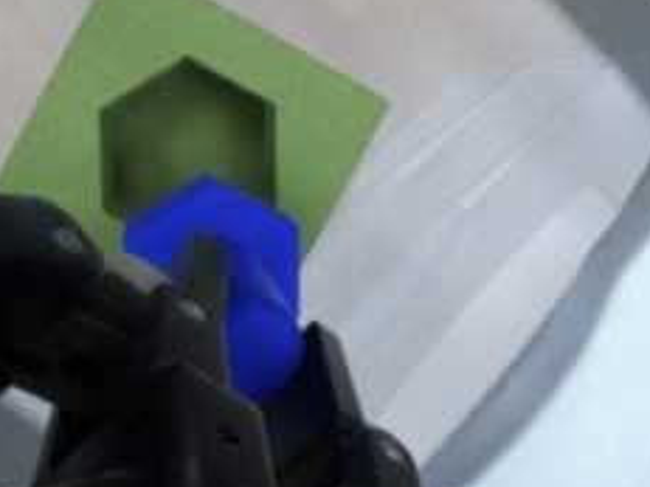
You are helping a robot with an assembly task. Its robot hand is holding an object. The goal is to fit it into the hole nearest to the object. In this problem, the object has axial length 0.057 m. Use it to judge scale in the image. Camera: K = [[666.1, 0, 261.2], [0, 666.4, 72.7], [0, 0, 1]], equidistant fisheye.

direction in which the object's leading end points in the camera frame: [-0.20, -0.03, 0.98]
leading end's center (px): (208, 264)
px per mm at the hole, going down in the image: 3.7
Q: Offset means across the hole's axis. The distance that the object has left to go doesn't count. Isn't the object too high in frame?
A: No
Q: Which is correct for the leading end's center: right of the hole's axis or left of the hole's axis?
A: right
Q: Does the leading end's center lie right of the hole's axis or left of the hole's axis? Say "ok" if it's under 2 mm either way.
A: right
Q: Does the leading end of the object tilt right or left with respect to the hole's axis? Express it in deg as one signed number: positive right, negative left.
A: -6
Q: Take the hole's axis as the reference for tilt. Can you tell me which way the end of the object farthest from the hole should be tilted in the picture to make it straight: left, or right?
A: Left
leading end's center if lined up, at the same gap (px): (188, 160)
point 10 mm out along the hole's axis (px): (188, 162)
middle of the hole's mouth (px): (188, 158)
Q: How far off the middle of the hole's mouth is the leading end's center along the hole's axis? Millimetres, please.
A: Can't tell exactly from nearly end-on: probably 0 to 12 mm. A side view would help.
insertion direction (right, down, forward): [-0.11, 0.03, 0.99]
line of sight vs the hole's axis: 6 deg
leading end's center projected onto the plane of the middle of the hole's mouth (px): (207, 260)
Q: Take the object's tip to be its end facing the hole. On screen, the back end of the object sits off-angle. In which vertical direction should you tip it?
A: Up
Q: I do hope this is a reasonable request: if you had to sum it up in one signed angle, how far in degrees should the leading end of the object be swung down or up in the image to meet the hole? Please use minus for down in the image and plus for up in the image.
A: -3°
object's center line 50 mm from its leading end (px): (241, 342)
